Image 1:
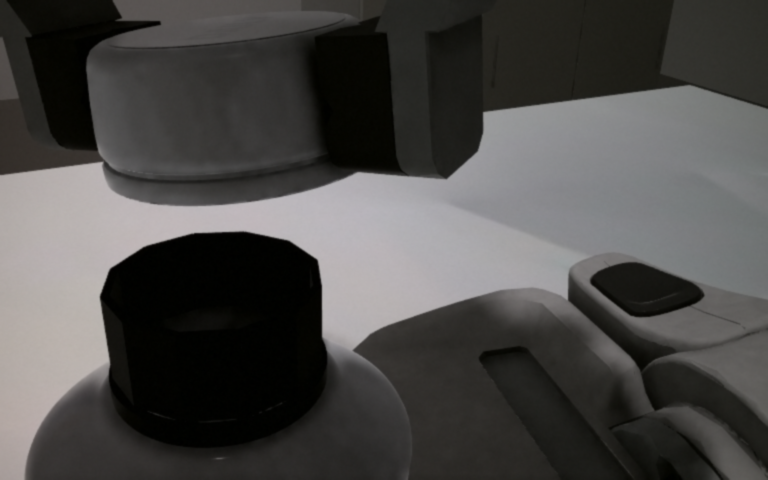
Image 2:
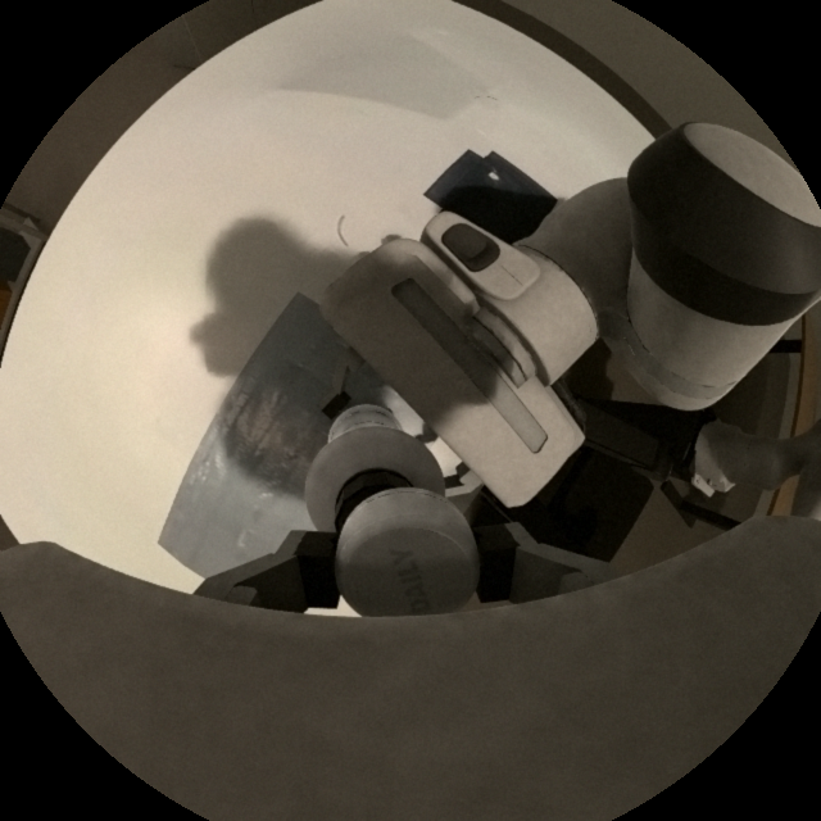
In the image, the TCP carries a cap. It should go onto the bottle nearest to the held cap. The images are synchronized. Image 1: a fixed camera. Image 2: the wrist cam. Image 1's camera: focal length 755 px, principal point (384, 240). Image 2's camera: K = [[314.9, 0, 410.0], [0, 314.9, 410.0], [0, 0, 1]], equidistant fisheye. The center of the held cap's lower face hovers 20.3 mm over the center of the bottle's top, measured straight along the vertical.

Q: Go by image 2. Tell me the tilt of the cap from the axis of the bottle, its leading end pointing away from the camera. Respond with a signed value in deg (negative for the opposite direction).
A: 1
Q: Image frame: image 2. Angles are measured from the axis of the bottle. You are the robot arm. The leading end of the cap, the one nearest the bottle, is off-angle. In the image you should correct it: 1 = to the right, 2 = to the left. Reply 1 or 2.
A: 2
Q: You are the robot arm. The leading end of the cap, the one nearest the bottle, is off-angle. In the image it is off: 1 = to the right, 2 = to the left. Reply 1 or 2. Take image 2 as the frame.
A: 1
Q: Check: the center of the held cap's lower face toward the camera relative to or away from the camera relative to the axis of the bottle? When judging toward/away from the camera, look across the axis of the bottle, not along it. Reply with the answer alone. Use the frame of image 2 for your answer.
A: Toward
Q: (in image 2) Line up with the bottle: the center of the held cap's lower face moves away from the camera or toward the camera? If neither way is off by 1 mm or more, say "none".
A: Away
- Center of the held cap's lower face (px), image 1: (248, 159)
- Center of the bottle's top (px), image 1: (214, 277)
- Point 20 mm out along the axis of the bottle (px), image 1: (205, 158)
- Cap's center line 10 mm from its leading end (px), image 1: (238, 91)
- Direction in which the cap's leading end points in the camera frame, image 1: [0.08, 0.92, 0.39]
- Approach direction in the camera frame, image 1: [-0.03, 0.90, 0.44]
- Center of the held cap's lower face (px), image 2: (406, 547)
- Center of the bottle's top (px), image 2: (381, 527)
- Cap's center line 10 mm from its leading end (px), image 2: (407, 564)
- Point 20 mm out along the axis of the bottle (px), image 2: (386, 555)
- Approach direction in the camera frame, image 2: [-0.17, -0.09, 0.98]
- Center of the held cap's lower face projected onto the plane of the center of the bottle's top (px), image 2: (397, 520)
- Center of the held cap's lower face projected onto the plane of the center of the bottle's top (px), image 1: (255, 279)
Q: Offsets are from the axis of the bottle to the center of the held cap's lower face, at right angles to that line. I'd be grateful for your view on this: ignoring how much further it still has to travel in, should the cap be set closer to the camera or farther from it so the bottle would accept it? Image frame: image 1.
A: farther
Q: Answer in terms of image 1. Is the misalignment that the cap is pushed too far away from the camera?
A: No
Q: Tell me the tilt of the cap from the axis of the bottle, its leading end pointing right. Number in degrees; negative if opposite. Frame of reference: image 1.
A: 6
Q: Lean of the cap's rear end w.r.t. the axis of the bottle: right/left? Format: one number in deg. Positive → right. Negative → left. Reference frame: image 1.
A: -6
